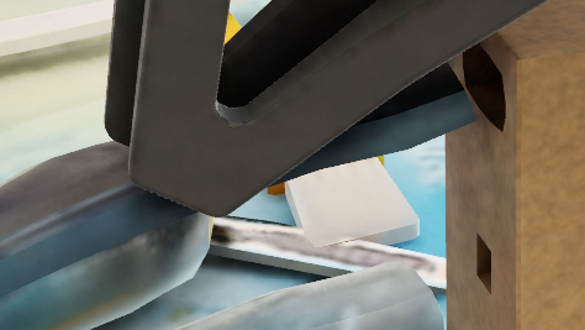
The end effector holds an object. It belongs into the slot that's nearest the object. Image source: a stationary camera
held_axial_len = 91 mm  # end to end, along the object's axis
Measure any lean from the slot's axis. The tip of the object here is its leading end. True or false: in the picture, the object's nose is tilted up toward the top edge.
True
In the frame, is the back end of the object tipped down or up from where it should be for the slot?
down
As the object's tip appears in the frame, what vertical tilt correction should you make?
Tip tilted down
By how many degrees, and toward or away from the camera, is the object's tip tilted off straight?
13 degrees, toward the camera.
